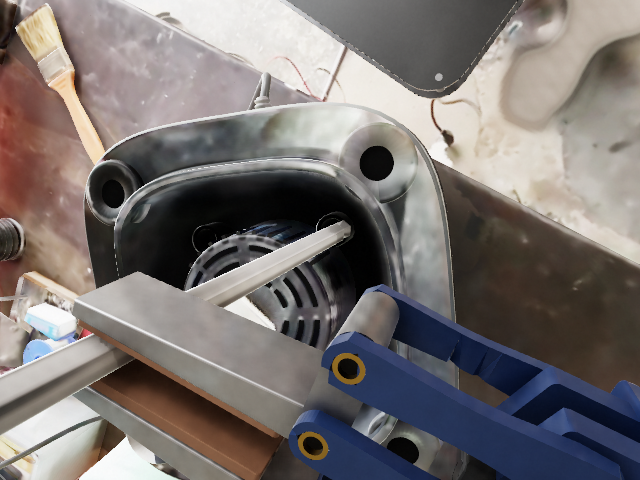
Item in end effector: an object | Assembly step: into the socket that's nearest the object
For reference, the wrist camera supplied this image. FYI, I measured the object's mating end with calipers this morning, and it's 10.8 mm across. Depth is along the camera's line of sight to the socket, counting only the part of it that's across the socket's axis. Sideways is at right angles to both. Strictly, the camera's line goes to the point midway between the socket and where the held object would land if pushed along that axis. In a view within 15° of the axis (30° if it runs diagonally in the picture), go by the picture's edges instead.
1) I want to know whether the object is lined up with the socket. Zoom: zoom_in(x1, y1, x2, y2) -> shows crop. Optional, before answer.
zoom_in(290, 170, 390, 270)
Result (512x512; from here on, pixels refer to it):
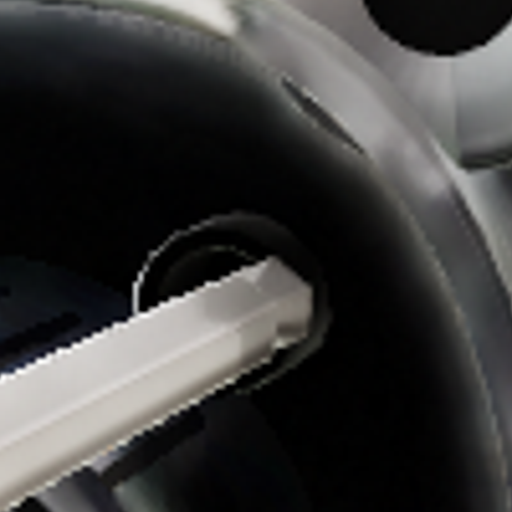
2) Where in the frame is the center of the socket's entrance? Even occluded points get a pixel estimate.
[215, 312]
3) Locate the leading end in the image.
[281, 299]
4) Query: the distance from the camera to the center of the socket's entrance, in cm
27.1 cm
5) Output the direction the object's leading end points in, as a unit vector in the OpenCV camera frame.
[0.38, -0.19, 0.91]
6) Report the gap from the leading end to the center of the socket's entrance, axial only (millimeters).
1.7
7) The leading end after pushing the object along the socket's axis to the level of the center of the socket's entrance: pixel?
[284, 297]
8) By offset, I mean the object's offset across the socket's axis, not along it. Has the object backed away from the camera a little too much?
No
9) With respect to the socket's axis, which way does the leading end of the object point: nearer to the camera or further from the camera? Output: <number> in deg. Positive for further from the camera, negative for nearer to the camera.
-7
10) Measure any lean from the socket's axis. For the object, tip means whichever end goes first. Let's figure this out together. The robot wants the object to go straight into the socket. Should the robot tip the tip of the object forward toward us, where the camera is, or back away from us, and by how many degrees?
Back away from us, 7 degrees.
